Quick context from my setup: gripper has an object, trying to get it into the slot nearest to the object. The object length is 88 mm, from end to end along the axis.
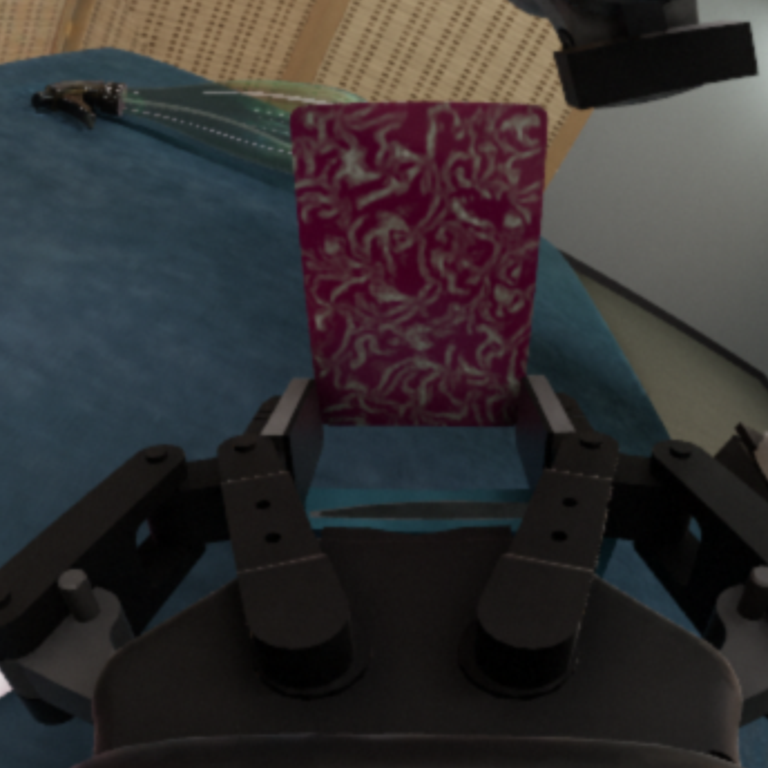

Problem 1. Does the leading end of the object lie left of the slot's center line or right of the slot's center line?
Left
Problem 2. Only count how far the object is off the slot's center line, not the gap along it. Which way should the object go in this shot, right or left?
It should go right.
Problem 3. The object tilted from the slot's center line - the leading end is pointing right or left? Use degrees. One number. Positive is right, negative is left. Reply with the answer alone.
0
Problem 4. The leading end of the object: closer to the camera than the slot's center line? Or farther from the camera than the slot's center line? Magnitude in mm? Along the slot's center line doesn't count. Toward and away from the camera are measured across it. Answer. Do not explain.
Farther, 30 mm
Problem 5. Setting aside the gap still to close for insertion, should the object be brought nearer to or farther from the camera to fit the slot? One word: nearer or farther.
nearer
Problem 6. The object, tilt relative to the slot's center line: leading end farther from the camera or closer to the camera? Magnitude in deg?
0 deg
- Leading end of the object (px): [419, 426]
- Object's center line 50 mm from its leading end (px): [420, 261]
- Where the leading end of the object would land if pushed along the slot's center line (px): [419, 432]
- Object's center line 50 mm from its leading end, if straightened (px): [420, 261]
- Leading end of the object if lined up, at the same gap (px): [446, 504]
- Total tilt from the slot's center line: 0 deg
